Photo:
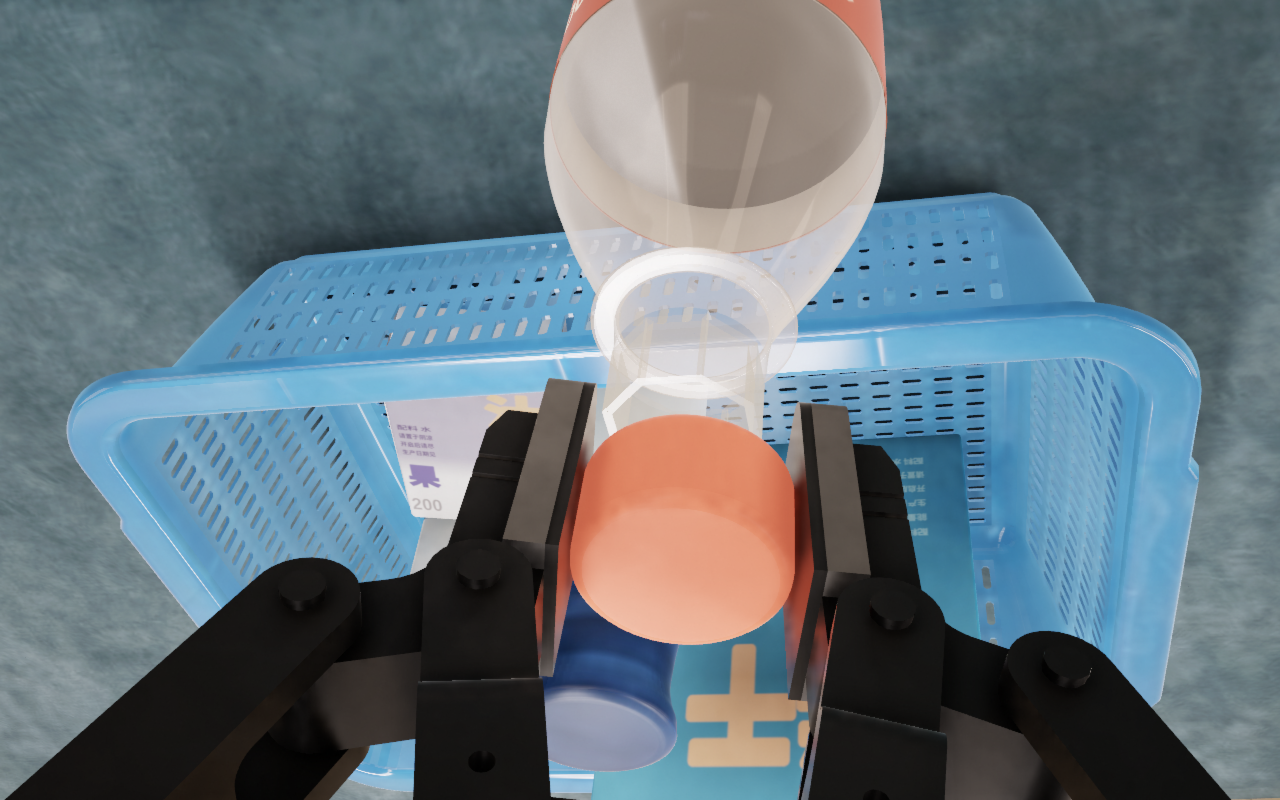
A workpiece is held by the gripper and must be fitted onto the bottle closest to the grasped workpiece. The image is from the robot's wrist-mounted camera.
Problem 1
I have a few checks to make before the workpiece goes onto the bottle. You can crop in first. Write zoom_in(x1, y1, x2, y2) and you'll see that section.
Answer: zoom_in(470, 210, 900, 640)
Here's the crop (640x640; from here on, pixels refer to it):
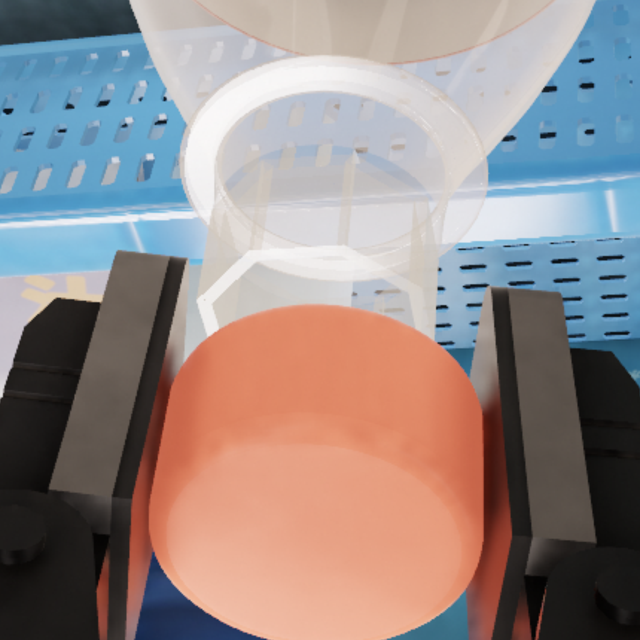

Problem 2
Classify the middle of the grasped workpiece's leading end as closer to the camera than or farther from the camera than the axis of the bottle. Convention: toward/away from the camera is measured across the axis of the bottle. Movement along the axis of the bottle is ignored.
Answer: Closer

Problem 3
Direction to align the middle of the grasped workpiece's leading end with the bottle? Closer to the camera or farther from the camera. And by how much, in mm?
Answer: Farther, 3.2 mm

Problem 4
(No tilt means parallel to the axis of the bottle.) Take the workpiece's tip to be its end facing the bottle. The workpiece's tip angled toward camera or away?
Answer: away

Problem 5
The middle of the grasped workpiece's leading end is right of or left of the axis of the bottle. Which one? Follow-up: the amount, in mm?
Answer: Right, 1.7 mm

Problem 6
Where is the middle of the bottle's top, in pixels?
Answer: (315, 326)

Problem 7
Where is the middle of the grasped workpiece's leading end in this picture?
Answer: (325, 413)

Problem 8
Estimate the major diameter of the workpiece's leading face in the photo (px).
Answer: 312 px

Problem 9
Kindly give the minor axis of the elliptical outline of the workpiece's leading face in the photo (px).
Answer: 222 px

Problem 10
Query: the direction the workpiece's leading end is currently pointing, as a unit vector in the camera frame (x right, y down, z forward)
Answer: [0.09, -0.65, 0.76]

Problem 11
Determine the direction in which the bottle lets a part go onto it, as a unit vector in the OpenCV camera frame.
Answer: [0.10, -0.73, 0.67]

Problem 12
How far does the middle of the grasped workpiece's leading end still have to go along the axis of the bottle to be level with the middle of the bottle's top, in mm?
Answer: 13.4 mm

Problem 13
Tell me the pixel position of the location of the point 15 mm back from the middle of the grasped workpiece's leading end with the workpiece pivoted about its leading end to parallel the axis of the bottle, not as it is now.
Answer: (313, 546)

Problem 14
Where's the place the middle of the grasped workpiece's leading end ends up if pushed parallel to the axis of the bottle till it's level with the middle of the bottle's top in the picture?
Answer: (335, 307)
